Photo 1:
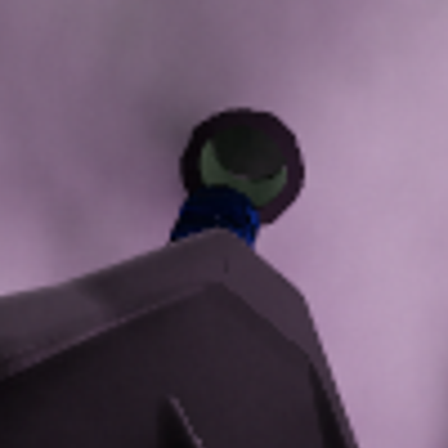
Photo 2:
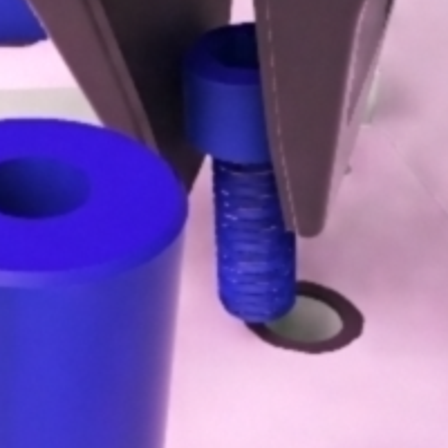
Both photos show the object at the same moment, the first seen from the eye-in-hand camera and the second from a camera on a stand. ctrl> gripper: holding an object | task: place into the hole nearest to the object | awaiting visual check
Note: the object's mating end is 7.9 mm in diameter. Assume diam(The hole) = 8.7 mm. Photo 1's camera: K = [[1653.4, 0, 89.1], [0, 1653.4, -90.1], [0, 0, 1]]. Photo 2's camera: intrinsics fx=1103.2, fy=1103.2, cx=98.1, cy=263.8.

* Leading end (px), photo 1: (219, 219)
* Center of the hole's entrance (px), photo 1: (242, 169)
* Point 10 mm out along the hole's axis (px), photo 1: (230, 203)
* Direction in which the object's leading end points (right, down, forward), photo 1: [0.24, -0.31, 0.92]
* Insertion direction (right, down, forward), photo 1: [0.21, -0.17, 0.96]
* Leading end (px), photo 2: (257, 297)
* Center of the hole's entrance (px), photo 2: (301, 315)
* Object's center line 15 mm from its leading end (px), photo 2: (254, 174)
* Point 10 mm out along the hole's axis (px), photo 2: (315, 235)
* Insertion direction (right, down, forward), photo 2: [-0.04, 0.81, 0.58]
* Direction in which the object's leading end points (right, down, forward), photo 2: [0.10, 0.79, 0.60]
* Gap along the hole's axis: 2 mm
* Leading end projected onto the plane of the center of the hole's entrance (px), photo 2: (254, 315)
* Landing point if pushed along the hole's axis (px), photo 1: (222, 211)
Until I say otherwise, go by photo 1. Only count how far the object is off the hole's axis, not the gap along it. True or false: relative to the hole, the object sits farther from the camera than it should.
True
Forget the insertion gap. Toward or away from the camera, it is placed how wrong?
Too far away from the camera
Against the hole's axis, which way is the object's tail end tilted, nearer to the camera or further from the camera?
Further
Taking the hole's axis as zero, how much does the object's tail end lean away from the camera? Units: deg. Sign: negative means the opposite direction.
8.2
